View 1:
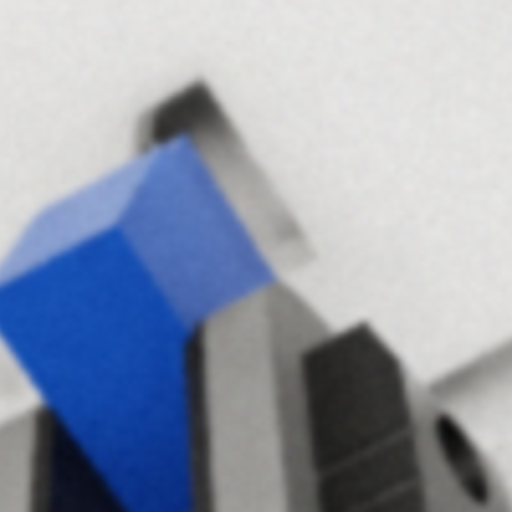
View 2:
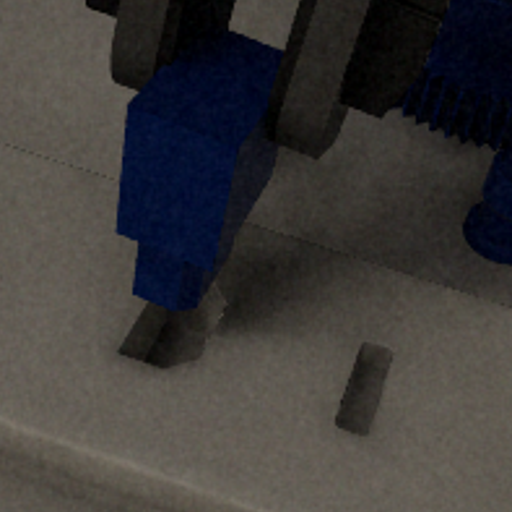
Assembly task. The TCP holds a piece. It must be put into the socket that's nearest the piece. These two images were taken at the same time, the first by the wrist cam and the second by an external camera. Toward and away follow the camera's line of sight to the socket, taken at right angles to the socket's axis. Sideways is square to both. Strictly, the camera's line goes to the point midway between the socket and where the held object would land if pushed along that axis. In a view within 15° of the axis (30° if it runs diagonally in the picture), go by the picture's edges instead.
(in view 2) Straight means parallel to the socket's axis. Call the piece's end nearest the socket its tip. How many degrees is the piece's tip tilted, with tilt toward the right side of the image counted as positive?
-4°

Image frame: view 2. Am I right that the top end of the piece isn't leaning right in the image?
No
